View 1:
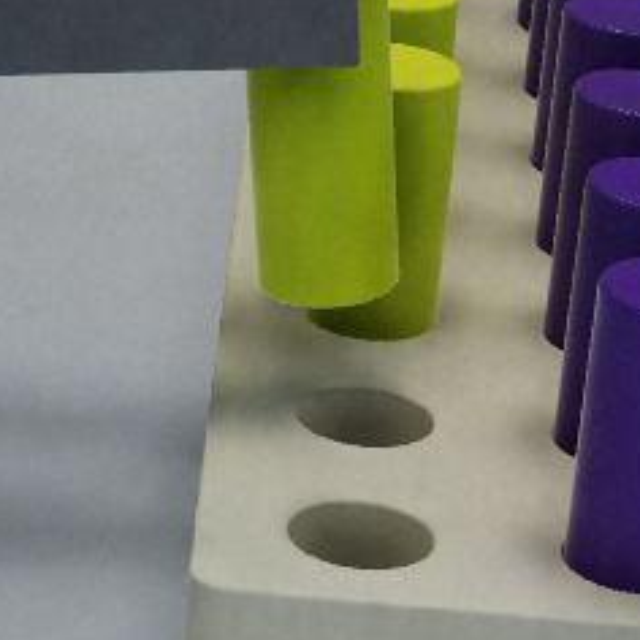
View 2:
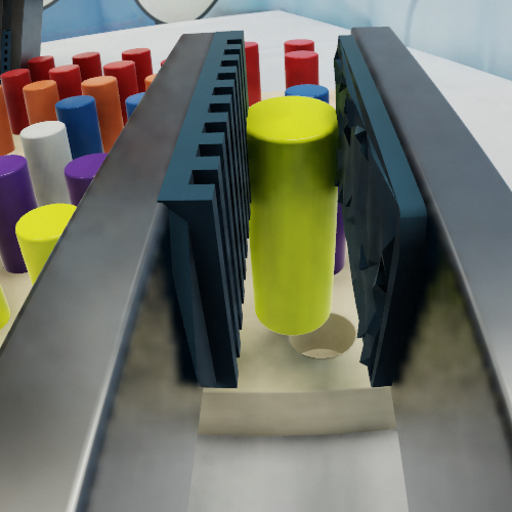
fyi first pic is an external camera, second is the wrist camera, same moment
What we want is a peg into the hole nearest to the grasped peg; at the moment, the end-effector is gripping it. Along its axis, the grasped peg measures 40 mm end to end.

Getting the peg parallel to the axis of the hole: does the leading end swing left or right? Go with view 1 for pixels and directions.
left

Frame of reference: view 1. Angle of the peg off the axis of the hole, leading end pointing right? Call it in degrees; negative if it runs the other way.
7

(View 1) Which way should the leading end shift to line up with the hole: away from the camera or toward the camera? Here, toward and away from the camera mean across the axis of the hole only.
toward

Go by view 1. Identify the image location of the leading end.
(328, 281)

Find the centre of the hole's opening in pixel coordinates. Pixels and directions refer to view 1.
(365, 415)

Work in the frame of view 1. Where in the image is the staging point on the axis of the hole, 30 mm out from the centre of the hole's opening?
(392, 140)

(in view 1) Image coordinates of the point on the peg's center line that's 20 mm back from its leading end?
(319, 96)

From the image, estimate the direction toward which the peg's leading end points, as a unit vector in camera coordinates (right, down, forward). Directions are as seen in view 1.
[0.00, 0.89, 0.46]

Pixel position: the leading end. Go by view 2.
(293, 307)

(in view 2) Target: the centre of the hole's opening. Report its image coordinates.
(322, 333)

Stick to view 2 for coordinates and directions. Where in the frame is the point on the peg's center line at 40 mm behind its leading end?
(290, 117)

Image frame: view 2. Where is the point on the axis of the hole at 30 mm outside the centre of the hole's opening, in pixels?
(324, 211)

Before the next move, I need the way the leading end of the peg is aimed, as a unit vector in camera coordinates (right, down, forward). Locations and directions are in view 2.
[0.06, 0.88, 0.46]

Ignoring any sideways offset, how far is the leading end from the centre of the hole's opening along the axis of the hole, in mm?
11.9 mm

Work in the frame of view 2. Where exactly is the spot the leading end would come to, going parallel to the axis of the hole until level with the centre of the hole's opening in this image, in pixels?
(293, 350)

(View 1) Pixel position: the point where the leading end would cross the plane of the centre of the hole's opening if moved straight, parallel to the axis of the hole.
(319, 387)
